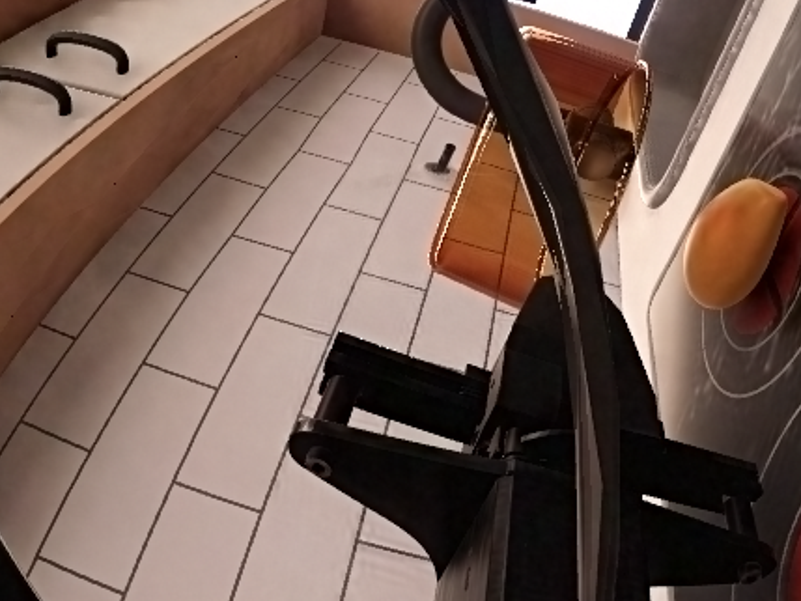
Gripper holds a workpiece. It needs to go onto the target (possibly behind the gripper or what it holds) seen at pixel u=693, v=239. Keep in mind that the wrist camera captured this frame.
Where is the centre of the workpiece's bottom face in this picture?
(589, 190)
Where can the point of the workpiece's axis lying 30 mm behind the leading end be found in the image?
(497, 154)
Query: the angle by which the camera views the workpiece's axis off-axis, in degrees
79.1°
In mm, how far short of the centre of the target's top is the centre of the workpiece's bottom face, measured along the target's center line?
36.1 mm
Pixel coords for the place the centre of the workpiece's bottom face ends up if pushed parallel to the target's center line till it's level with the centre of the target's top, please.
(697, 225)
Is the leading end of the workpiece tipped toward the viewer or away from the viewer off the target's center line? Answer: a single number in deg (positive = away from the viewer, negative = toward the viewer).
1.7
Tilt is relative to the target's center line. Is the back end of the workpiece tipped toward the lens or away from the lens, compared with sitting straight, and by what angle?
Toward the lens, 1.7°
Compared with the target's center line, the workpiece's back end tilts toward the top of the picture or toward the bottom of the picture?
up
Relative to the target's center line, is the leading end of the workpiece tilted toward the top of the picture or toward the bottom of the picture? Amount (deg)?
down, 4.7°
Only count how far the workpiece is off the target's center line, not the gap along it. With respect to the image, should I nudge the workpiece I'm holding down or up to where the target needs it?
down
